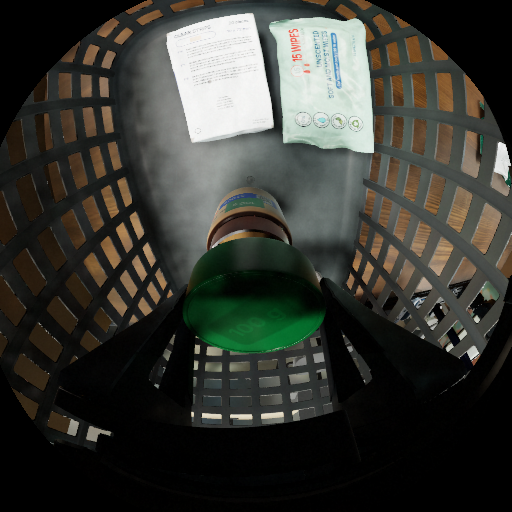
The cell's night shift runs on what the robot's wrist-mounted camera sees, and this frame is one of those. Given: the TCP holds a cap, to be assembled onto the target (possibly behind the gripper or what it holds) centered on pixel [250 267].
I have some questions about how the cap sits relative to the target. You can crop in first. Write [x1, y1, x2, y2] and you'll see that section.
[150, 180, 370, 400]
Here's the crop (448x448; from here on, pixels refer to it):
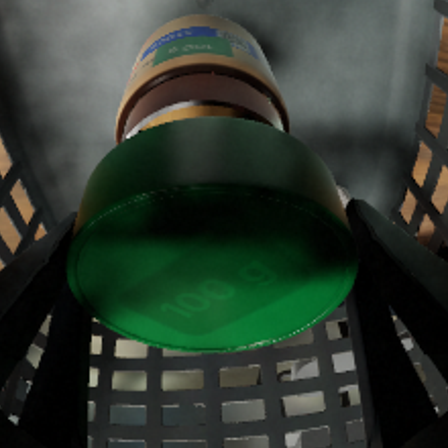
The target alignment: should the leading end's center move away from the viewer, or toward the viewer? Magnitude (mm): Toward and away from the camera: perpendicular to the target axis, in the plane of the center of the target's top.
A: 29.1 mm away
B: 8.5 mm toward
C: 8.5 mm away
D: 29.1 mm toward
C
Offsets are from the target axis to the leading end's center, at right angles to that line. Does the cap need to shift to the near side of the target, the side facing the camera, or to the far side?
far
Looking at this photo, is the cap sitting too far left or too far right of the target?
It's sitting too far right.
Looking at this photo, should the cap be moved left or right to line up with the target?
It should be moved left.
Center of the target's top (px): (204, 179)
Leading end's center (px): (211, 227)
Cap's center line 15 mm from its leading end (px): (212, 274)
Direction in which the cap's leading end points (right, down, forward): [-0.03, -0.60, 0.80]
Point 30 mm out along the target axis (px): (207, 249)
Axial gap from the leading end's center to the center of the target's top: 29.7 mm
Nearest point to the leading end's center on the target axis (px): (207, 248)
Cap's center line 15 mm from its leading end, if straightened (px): (213, 274)
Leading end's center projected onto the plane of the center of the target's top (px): (207, 158)
